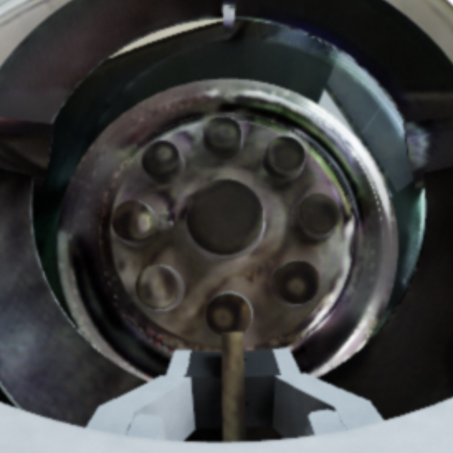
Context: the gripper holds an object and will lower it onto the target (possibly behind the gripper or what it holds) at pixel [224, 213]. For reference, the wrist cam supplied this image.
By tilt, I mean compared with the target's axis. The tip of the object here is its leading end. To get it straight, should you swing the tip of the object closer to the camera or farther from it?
closer

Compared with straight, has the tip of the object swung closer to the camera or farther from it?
farther

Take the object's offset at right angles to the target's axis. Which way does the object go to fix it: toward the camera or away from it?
Toward the camera, 8.1 mm.

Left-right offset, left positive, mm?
-2.9 mm

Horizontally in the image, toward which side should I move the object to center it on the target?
The left.
